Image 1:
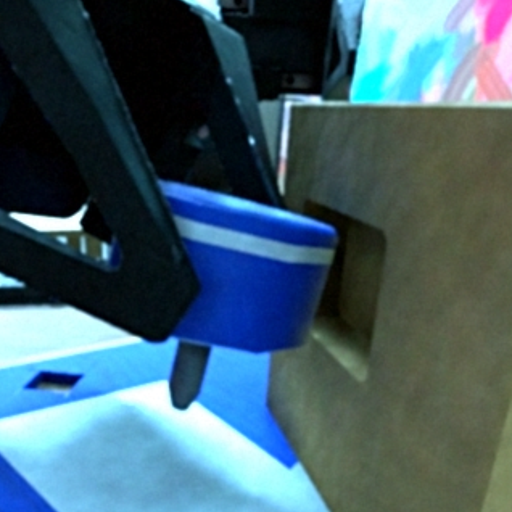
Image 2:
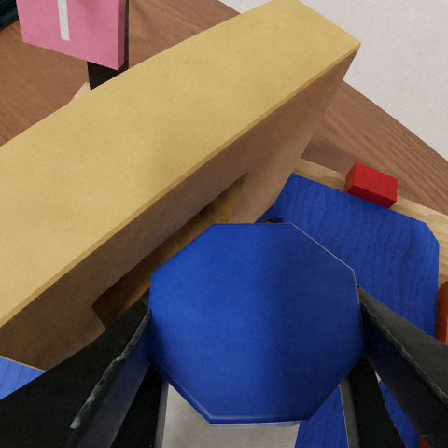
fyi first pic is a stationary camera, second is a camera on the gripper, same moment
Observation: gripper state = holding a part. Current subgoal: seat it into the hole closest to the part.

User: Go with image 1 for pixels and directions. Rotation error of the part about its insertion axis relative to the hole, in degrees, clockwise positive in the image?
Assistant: -3
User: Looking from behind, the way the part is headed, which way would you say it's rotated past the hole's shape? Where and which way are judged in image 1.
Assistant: Counterclockwise.
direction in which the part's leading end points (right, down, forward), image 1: [0.96, 0.17, 0.22]
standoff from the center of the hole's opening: 5.1 mm
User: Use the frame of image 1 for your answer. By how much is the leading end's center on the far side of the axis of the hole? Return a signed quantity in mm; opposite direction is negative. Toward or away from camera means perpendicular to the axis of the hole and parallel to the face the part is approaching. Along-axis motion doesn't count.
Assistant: 0.1
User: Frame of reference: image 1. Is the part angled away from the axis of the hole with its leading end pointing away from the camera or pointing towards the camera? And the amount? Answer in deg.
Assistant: 0°
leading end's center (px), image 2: (187,270)
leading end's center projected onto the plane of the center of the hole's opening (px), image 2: (173,256)
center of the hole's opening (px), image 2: (173,255)
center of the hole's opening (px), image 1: (331,281)
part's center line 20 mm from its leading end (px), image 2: (246,324)
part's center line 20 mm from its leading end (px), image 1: (224,263)
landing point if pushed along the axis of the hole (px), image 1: (331,283)
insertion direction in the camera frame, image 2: [-0.73, -0.64, 0.24]
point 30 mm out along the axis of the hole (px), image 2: (262,339)
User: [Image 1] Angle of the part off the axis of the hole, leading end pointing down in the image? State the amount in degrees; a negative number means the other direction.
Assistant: 12
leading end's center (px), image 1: (309,283)
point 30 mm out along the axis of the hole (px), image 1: (199,282)
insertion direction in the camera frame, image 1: [0.98, -0.04, 0.18]
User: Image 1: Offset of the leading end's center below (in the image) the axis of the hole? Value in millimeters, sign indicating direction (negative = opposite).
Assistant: 0.3
